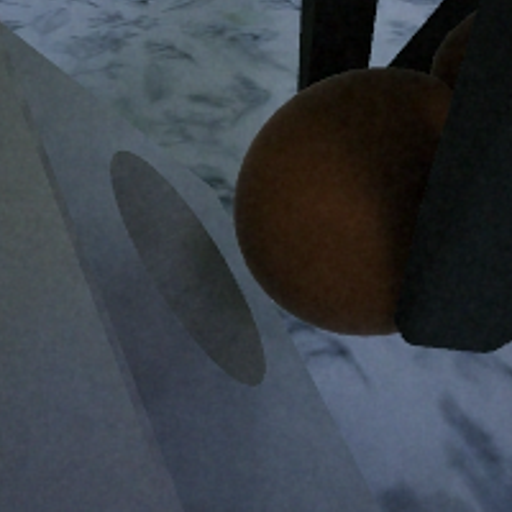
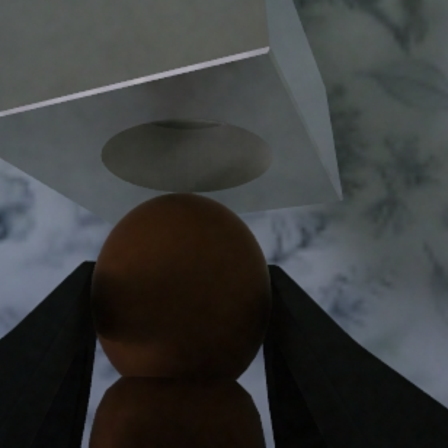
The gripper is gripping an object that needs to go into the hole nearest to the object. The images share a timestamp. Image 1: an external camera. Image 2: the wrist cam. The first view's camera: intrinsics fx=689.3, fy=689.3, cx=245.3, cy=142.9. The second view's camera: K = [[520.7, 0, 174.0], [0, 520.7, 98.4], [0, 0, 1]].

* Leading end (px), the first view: (249, 268)
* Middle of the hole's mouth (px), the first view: (192, 262)
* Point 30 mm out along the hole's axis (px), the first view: (379, 142)
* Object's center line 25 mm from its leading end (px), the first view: (406, 179)
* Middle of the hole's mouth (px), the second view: (186, 161)
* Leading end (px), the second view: (183, 196)
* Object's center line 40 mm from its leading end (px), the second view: (178, 409)
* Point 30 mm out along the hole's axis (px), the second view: (185, 310)
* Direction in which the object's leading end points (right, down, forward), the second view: [0.03, -0.88, 0.48]
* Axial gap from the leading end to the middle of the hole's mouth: 6 mm
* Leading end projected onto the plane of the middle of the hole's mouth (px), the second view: (183, 172)
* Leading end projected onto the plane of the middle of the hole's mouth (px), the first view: (217, 289)

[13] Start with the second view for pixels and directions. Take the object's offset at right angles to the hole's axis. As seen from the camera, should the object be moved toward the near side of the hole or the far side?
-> near

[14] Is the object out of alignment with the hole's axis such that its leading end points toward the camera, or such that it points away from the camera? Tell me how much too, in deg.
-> Toward, 3.2°
